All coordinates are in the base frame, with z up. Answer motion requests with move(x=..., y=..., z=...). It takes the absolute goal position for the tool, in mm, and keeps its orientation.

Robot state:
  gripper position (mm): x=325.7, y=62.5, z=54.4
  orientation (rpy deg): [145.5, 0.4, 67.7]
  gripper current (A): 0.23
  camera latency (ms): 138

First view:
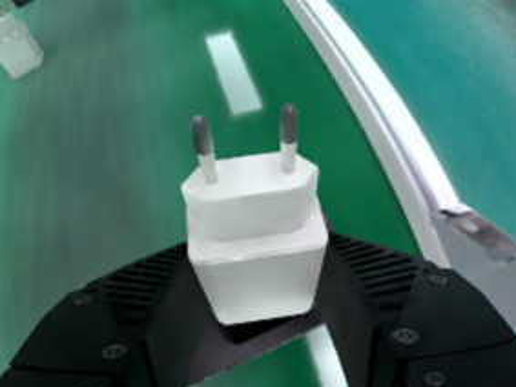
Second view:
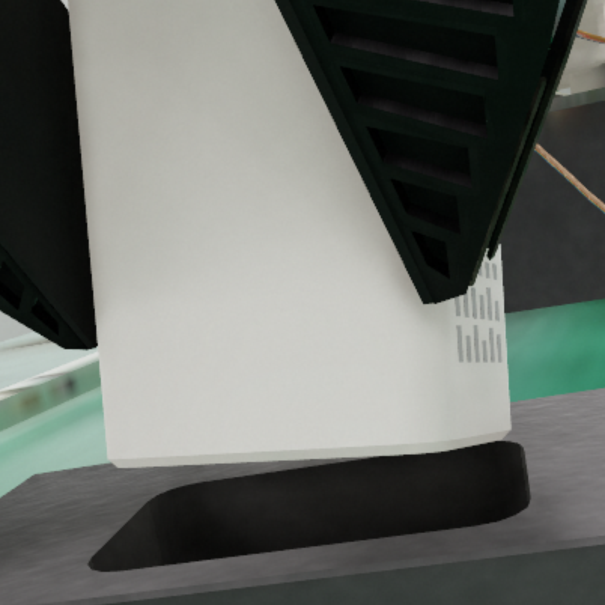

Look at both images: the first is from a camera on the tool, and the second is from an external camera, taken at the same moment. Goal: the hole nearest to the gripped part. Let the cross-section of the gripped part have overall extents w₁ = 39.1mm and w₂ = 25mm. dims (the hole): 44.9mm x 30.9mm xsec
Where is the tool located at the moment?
x=325.7, y=62.5, z=54.4
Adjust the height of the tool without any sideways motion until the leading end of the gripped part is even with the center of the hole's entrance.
move(x=325.7, y=62.5, z=49.3)
